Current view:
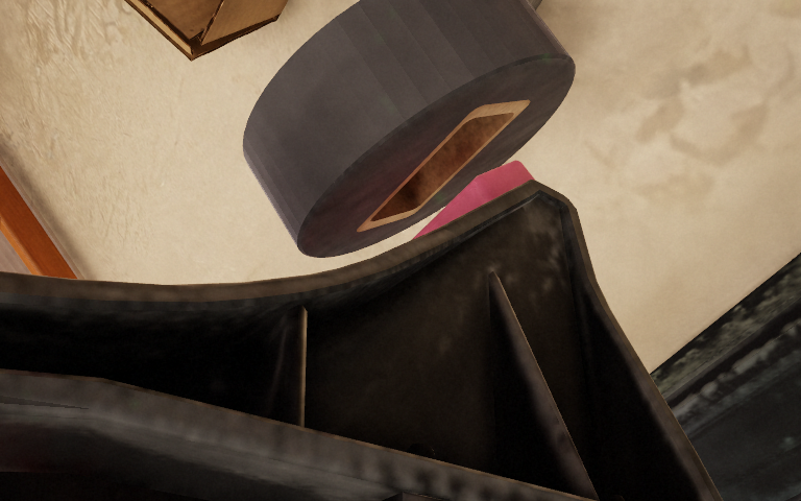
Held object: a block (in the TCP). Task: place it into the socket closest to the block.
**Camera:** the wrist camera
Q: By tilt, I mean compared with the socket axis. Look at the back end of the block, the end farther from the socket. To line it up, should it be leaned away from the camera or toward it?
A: Toward it
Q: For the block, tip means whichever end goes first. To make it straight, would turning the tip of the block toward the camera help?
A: No
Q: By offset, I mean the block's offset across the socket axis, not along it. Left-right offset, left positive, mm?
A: 5 mm
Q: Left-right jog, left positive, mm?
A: -5 mm
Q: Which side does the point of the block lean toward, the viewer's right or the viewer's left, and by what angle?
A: The viewer's left, 2°
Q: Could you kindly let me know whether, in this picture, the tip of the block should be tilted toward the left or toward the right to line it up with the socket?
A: The tip should be tilted toward the right.
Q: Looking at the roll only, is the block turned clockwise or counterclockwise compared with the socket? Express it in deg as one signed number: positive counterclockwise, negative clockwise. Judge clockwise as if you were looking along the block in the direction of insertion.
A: +3
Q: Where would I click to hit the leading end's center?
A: [447, 214]
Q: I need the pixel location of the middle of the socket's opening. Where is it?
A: [439, 169]
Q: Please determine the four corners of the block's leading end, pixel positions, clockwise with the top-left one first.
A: [379, 267], [475, 174], [521, 155], [426, 244]
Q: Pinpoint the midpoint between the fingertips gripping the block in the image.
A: [454, 236]
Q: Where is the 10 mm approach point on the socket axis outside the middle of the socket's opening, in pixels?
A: [461, 201]
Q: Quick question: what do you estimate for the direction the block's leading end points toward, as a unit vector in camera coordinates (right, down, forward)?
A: [-0.57, -0.80, 0.16]
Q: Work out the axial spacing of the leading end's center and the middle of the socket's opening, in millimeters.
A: 11
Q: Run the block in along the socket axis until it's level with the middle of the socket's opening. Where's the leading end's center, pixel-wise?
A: [424, 179]
